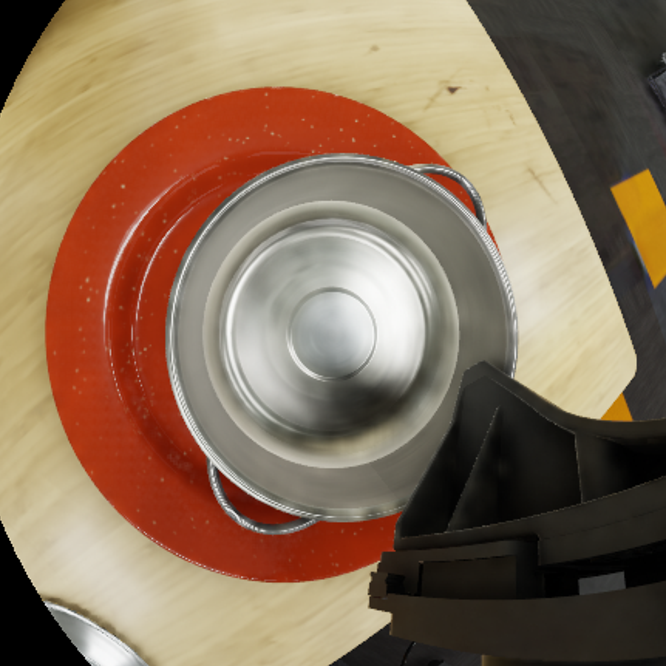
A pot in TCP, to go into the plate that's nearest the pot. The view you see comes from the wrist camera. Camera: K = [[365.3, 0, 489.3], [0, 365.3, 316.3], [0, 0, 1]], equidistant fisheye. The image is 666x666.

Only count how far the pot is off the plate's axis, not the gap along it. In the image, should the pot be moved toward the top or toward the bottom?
Top

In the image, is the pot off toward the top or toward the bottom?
Bottom

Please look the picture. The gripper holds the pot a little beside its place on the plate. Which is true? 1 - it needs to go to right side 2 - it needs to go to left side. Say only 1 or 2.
2

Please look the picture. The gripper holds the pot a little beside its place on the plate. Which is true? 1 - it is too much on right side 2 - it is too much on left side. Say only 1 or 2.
1

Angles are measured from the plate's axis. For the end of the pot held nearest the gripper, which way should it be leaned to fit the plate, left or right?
right

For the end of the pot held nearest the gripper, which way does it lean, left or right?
left

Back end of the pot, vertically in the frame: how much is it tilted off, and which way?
4.6°, down
